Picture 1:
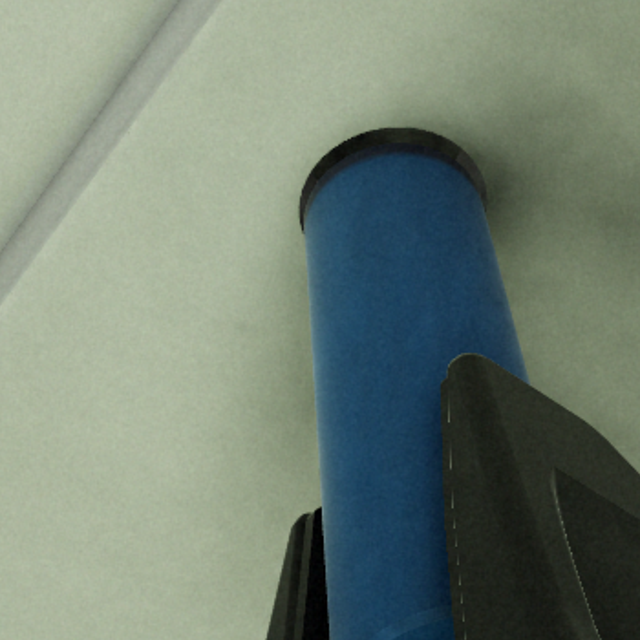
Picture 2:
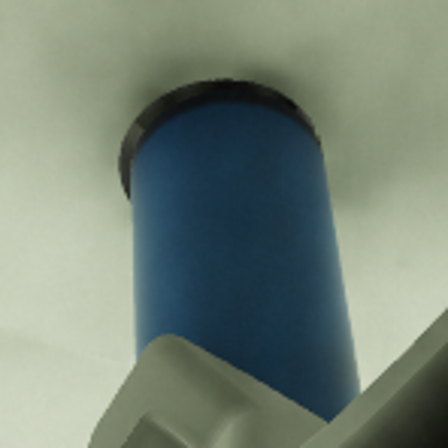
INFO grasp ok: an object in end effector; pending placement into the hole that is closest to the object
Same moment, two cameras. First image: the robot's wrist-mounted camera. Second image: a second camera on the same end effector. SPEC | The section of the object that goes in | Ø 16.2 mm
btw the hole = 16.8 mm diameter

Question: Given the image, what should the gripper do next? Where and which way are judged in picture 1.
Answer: It's lined up and straight, so guide it straight in.
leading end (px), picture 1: (393, 216)
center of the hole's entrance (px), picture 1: (393, 209)
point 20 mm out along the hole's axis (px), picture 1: (417, 354)
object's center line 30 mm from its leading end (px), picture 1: (433, 454)
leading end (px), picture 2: (227, 167)
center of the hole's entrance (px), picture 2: (220, 165)
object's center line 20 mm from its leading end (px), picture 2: (240, 321)
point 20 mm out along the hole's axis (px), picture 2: (234, 318)
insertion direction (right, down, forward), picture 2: [-0.02, -0.58, 0.81]
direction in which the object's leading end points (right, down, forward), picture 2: [-0.01, -0.58, 0.81]
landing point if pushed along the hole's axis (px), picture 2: (226, 164)
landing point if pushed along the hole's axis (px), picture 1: (392, 214)

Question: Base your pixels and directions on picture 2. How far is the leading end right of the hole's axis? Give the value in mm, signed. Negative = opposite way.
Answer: +0.5

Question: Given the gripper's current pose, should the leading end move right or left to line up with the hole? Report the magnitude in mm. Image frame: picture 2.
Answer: left, 0.5 mm
